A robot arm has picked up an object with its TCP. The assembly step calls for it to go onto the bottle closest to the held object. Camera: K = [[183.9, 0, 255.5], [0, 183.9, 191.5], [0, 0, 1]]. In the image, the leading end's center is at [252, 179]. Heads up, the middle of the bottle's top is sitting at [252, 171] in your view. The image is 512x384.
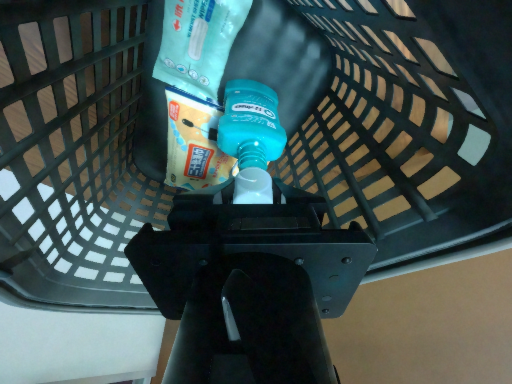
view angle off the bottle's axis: 45 degrees
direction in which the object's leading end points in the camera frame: [-0.01, -0.75, 0.66]
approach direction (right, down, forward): [-0.03, -0.78, 0.63]
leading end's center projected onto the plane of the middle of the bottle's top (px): [252, 173]
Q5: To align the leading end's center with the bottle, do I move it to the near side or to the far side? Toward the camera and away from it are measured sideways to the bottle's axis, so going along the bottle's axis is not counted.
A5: near side
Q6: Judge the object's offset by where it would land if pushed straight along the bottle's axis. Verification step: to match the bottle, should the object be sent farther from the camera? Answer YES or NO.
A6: NO
